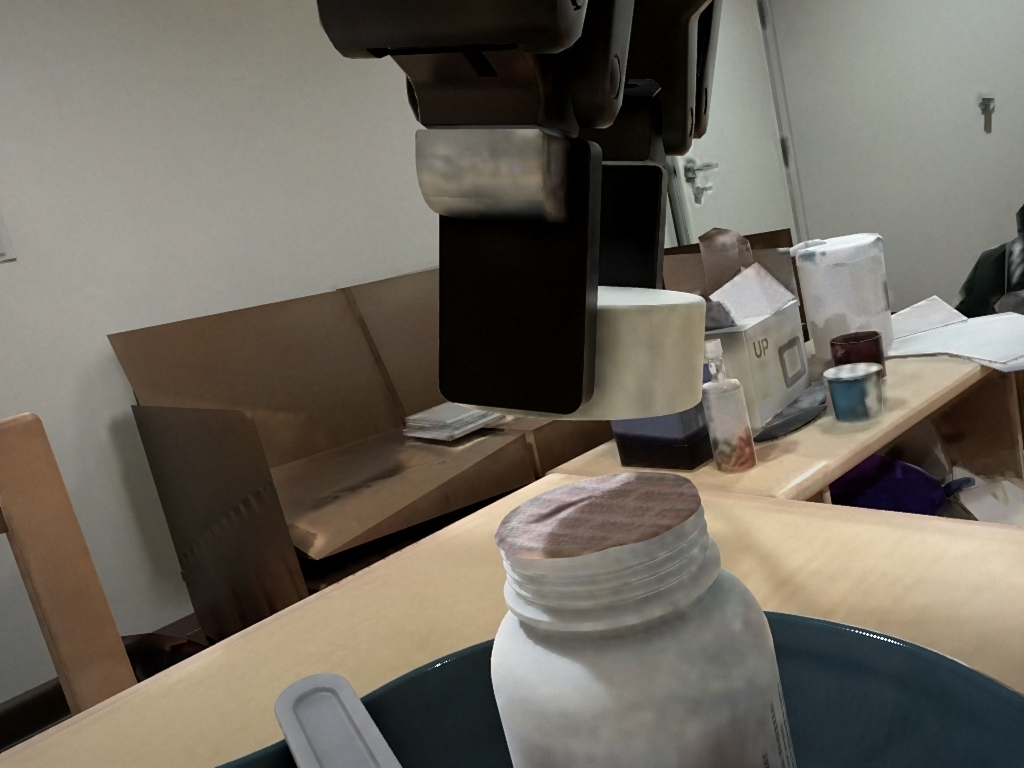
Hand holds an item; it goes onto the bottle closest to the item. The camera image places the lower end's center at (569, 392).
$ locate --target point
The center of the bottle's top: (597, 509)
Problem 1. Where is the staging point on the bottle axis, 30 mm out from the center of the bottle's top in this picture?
(560, 344)

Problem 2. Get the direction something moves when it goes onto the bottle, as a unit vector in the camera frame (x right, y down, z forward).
[0.23, 0.96, 0.19]

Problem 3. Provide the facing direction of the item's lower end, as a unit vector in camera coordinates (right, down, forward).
[-0.02, 0.98, 0.18]

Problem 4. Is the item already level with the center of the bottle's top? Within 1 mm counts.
no

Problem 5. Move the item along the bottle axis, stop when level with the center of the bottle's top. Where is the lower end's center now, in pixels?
(595, 510)

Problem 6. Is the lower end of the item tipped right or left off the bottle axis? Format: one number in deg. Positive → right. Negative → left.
-14

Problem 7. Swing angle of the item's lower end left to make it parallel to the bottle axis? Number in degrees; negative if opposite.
-14

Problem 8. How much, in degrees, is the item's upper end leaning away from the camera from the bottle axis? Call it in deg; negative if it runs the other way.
1
